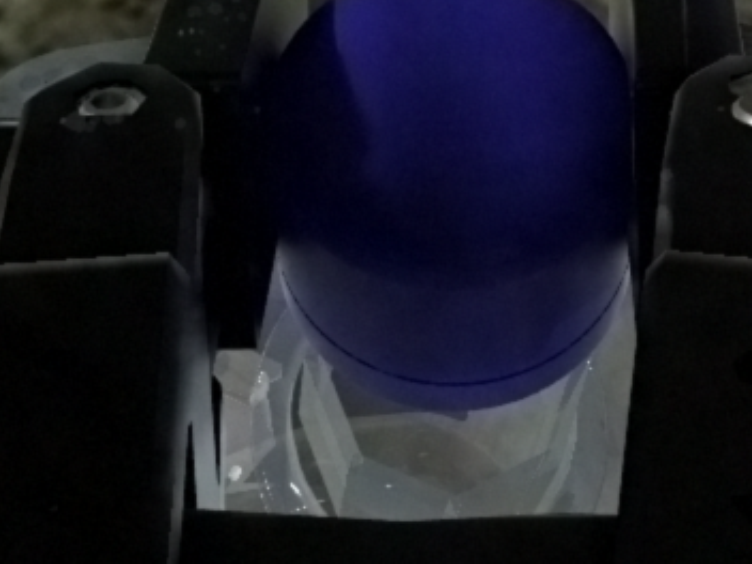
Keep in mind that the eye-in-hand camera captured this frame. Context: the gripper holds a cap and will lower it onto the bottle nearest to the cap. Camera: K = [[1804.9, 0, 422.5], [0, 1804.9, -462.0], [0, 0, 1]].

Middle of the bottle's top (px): [449, 354]
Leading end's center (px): [454, 241]
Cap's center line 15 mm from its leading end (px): [451, 130]
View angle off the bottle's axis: 16.5 deg
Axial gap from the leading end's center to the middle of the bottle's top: 5.6 mm
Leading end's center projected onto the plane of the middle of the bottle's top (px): [448, 263]
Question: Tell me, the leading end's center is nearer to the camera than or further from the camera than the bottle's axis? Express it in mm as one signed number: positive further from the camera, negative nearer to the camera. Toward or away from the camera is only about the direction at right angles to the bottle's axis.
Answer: 7.0
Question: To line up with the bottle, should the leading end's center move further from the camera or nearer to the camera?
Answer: Nearer
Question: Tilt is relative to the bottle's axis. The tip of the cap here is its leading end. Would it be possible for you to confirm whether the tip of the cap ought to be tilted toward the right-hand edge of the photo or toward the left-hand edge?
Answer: It ought to be tilted toward the left-hand edge.
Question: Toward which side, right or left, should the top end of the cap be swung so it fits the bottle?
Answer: right
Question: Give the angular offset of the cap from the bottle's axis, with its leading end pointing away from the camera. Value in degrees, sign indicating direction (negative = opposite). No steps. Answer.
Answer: -11.7
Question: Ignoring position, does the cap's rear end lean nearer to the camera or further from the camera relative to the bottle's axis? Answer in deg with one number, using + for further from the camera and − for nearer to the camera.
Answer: 11.7
